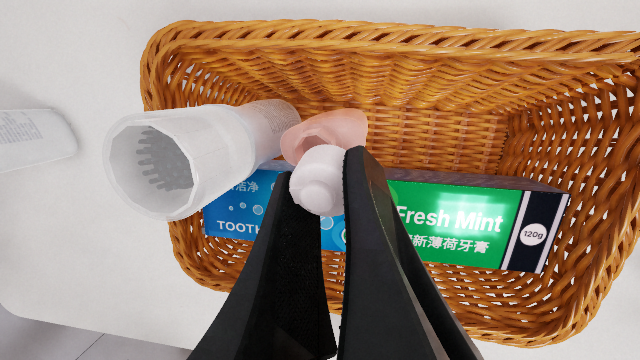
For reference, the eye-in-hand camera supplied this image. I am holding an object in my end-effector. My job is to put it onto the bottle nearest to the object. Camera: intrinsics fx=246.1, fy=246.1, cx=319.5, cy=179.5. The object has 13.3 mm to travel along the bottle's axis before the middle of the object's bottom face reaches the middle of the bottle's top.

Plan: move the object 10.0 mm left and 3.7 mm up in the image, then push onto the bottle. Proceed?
Not yet. Tilt the object's tail end 7 deg right and 19 deg up in the image, pivoting on its leading end. Then make that move, and slide it straight on.
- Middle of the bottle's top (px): (312, 153)
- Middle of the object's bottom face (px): (330, 170)
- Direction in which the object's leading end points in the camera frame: [0.27, -0.60, 0.75]
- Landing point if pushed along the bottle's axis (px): (334, 162)
